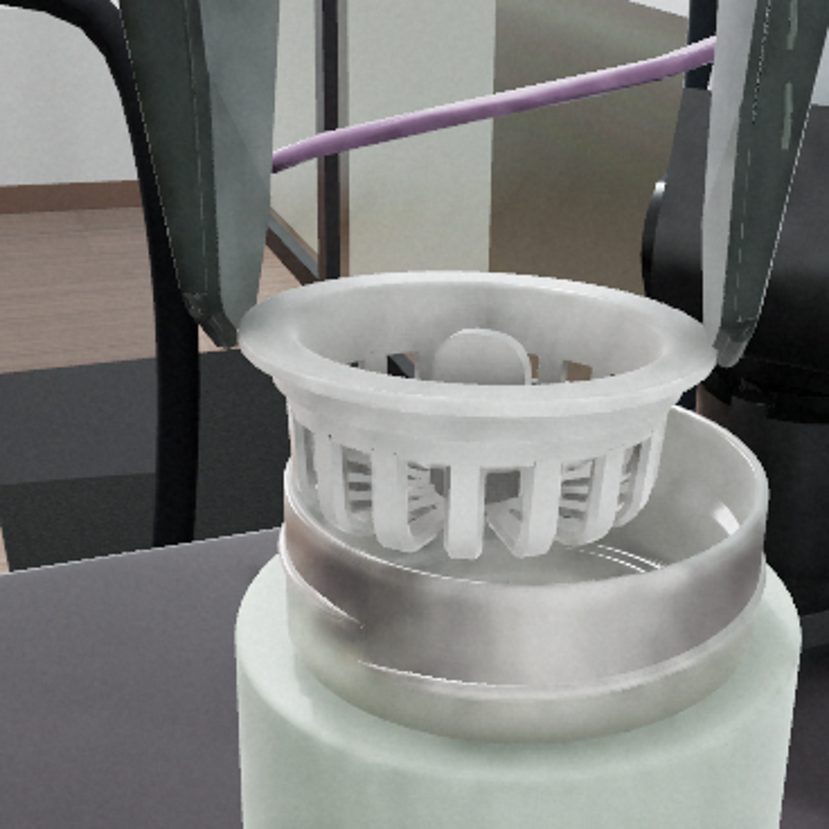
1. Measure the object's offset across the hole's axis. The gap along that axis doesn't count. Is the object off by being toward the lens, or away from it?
Toward the lens, 15.1 mm.
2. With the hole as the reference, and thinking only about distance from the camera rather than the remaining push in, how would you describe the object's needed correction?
Further from the camera
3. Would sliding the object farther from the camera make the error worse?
No
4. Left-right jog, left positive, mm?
-5.3 mm
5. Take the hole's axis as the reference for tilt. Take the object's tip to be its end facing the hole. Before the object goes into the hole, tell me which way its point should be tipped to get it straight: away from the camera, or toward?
Away
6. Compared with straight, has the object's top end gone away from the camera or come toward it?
Away
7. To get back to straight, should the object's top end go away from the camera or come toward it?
Toward
